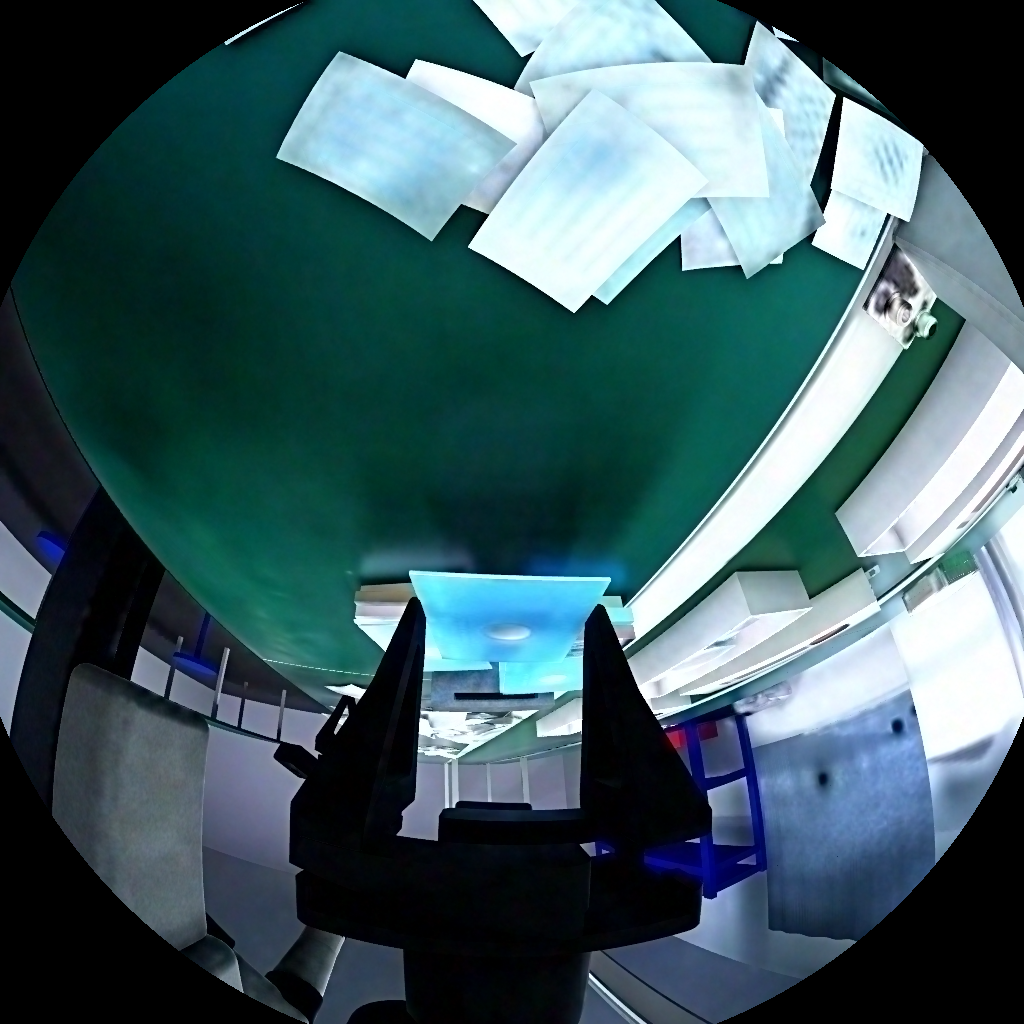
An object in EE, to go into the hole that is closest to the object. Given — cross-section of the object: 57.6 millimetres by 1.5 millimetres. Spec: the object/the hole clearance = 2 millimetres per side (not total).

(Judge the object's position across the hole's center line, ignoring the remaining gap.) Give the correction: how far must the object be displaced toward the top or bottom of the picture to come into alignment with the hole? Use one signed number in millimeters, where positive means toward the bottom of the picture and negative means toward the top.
-3 mm
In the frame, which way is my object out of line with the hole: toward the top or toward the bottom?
bottom
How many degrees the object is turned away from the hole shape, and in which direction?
4° clockwise
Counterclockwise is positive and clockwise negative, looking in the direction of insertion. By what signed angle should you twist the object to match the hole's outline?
+4°
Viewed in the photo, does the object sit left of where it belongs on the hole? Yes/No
Yes
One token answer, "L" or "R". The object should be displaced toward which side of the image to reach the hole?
R
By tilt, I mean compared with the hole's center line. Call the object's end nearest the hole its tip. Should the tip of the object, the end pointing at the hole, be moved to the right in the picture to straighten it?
No
